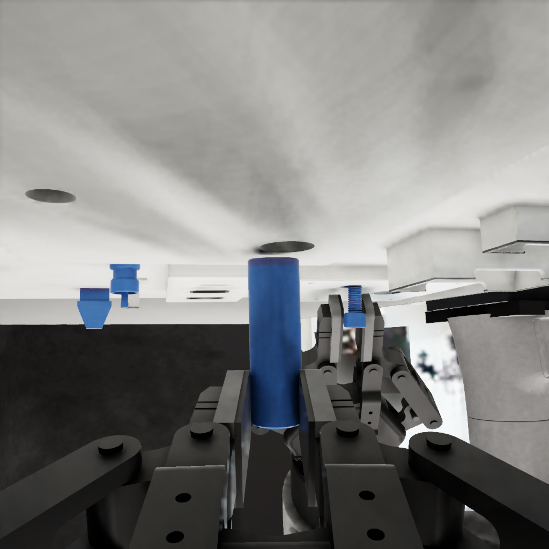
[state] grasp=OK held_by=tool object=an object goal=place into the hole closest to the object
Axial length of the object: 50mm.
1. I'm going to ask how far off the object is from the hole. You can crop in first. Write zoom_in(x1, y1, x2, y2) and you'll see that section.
zoom_in(170, 180, 420, 430)
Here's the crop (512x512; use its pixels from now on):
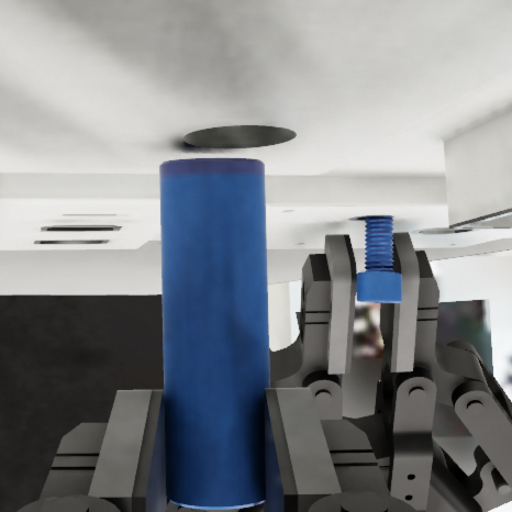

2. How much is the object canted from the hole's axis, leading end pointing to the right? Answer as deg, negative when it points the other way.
+1

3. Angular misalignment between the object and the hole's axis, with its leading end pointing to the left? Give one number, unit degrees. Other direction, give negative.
-1
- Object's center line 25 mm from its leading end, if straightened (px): (217,327)
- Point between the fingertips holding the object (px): (214,471)

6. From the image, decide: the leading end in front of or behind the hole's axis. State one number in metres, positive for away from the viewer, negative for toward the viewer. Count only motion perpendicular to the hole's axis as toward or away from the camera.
+0.0031

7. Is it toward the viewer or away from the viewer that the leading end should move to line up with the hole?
Toward
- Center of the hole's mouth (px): (239,138)
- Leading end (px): (211,161)

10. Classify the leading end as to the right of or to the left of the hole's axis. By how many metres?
Left, 0.0043 m

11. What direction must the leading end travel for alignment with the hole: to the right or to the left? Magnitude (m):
Right, 0.0043 m

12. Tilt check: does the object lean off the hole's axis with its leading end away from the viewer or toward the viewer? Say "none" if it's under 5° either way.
Toward
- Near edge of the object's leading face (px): (210,157)
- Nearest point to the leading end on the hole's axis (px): (240,157)
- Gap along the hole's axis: 0.0029 m
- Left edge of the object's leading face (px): (159,162)
